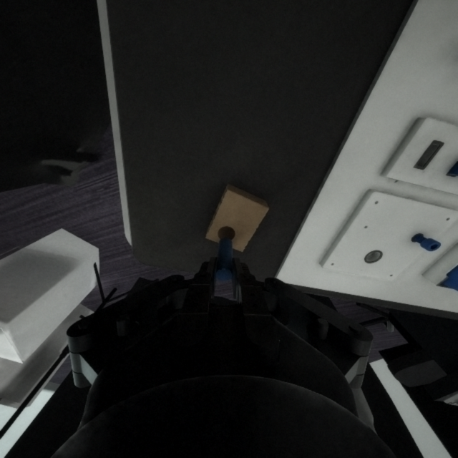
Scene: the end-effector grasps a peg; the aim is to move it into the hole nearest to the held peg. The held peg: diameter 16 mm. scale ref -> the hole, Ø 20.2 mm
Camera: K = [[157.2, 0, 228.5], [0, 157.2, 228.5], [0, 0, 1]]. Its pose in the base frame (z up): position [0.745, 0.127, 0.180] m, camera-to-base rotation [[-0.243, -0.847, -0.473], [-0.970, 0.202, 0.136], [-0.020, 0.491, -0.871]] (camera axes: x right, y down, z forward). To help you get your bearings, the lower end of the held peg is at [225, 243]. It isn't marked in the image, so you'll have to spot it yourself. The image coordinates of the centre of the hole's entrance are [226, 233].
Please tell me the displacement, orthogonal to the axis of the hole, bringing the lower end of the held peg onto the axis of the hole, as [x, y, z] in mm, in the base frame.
[11.6, -4.0, 0.0]
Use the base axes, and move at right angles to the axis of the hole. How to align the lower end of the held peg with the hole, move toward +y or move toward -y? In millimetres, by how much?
-y, 4.0 mm
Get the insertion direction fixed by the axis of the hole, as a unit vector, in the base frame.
[0.00, 0.00, -1.00]
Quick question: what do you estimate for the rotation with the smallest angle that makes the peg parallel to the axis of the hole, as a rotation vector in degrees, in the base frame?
[0, 2, 0]
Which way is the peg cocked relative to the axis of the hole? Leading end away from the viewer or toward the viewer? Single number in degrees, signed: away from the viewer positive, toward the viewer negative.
-2
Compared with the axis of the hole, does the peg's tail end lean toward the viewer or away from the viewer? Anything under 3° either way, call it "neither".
neither
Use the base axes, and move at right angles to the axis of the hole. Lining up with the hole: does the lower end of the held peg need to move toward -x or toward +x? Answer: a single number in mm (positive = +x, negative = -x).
11.6
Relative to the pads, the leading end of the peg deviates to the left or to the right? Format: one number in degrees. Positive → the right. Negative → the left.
1
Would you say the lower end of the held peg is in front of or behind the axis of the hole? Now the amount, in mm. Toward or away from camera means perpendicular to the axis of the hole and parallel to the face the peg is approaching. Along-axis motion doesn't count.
behind, 12.2 mm
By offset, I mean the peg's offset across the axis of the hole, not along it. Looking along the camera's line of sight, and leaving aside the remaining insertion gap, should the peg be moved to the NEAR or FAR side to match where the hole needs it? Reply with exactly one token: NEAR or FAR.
NEAR
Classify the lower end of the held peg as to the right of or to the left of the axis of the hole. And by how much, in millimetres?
left, 0.2 mm
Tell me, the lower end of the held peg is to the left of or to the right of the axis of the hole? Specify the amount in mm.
left, 0.2 mm
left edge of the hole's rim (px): [217, 233]
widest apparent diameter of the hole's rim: 17 px
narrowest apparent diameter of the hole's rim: 15 px
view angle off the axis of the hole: 31°
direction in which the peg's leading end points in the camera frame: [0.01, -0.52, 0.86]
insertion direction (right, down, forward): [0.02, -0.49, 0.87]
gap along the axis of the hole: 0.9 mm
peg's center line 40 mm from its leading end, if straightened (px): [223, 266]
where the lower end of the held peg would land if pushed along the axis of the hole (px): [225, 242]
